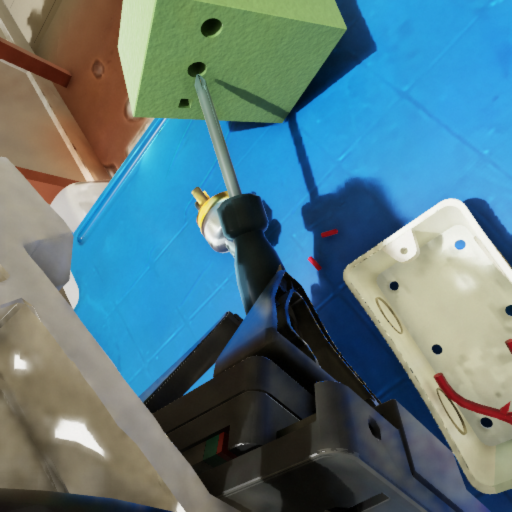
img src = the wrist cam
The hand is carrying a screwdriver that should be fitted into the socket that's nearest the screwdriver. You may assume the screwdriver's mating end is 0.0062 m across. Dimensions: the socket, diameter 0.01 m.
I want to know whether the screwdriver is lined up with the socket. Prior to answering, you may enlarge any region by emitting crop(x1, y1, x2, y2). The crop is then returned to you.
crop(150, 40, 250, 140)
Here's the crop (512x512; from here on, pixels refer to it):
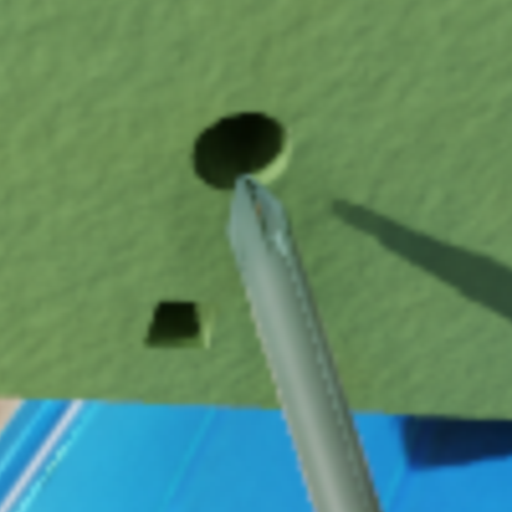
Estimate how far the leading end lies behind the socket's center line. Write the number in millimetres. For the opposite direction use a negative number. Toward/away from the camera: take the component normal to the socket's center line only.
0.2
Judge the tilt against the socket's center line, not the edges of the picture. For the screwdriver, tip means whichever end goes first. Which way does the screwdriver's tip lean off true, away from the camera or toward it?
Toward
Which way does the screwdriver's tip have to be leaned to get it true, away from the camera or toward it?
Away
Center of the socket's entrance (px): [242, 152]
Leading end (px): [243, 178]
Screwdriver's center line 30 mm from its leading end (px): [330, 450]
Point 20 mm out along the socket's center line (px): [290, 321]
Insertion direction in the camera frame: [-0.27, -0.92, 0.27]
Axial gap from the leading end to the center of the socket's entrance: 2.7 mm
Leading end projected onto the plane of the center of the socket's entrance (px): [237, 155]
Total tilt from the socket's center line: 5.8 degrees
